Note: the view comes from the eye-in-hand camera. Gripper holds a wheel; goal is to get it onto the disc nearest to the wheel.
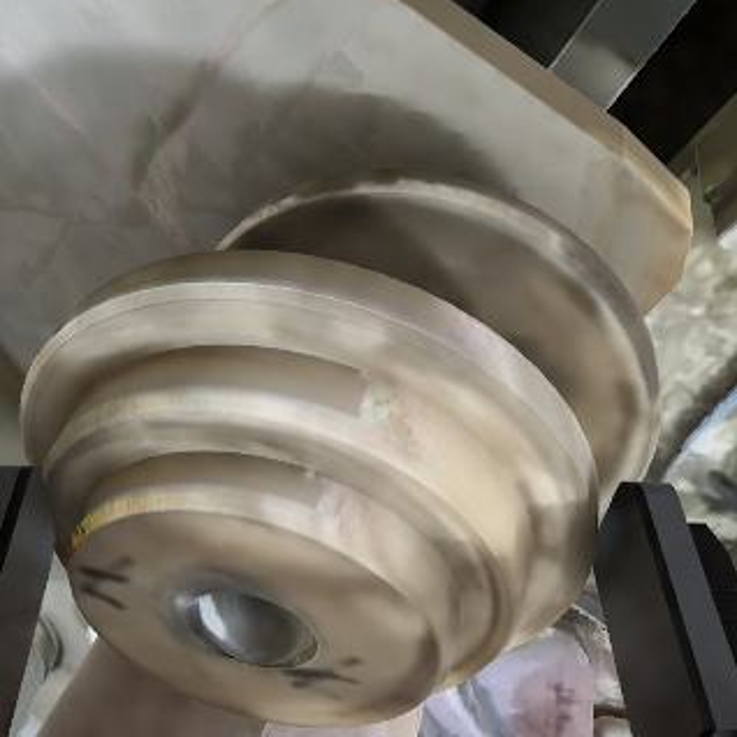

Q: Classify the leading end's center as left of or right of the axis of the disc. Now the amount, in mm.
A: Left, 11.5 mm

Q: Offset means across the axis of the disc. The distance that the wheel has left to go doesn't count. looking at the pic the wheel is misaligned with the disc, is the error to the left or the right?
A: to the left

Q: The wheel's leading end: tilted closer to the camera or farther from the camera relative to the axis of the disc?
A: Closer

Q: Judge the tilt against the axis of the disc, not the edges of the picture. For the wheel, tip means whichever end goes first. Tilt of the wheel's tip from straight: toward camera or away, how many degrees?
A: Toward, 6°

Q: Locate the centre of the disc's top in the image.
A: x=406, y=406

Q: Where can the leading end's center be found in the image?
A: x=315, y=467

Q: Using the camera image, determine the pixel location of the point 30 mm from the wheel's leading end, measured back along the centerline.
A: x=260, y=625

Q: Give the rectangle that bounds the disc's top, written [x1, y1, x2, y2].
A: [181, 187, 656, 573]

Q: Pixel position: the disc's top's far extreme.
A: x=346, y=553

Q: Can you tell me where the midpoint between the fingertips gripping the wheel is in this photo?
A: x=338, y=481

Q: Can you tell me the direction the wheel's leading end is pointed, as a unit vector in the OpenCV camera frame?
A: [0.19, -0.61, 0.77]

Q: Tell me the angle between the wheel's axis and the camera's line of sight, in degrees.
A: 53 deg

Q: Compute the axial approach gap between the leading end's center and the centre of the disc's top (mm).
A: 22.3 mm

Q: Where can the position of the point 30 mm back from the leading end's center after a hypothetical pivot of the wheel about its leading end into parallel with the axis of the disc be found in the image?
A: x=253, y=611

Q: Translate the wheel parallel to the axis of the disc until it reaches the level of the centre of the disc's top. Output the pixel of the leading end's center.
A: x=350, y=387

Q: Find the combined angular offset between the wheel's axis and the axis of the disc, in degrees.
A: 6 deg
